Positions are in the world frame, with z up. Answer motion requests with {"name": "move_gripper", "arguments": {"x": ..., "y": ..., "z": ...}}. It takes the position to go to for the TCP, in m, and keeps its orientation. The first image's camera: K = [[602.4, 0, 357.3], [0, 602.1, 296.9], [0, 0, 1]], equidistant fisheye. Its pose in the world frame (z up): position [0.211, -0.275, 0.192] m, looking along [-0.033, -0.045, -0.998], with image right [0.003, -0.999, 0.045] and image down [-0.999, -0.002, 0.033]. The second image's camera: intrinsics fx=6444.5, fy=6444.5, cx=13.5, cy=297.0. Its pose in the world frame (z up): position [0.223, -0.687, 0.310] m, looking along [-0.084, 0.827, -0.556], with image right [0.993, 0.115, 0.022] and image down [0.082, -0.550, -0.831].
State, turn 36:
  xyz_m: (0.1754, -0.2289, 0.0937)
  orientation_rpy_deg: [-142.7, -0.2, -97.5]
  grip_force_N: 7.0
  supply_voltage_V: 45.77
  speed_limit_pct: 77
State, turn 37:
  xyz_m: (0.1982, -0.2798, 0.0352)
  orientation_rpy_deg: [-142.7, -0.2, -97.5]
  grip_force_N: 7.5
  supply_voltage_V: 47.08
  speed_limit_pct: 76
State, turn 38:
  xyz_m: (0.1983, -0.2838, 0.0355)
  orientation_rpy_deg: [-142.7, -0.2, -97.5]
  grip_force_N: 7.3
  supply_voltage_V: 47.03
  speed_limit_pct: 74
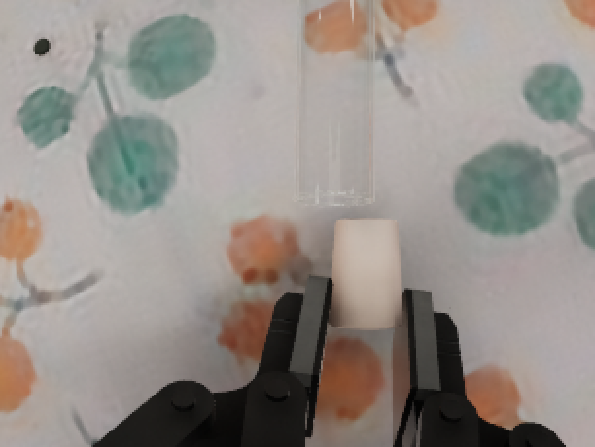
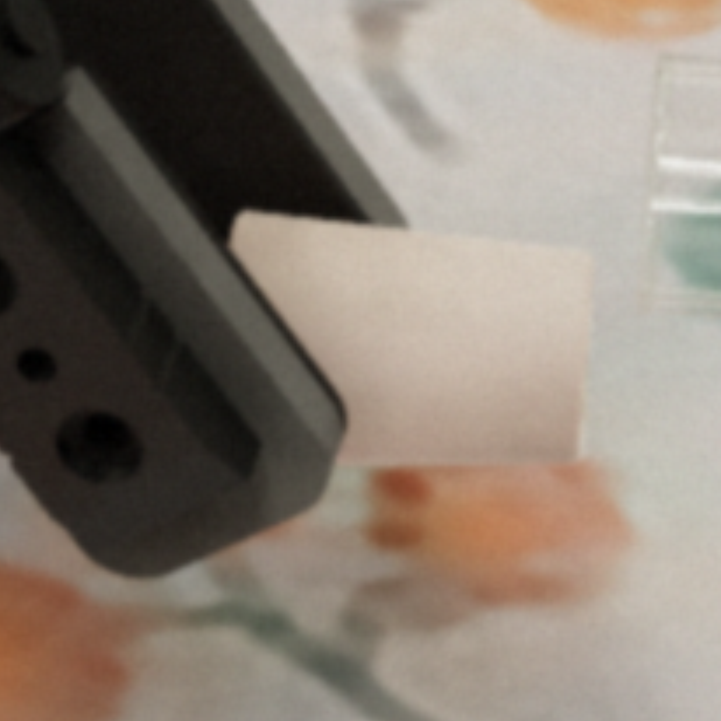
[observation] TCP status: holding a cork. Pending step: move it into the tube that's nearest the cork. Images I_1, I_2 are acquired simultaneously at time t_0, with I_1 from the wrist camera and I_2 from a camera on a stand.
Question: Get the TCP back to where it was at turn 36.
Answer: {"name": "move_gripper", "arguments": {"x": 0.1754, "y": -0.2289, "z": 0.0937}}
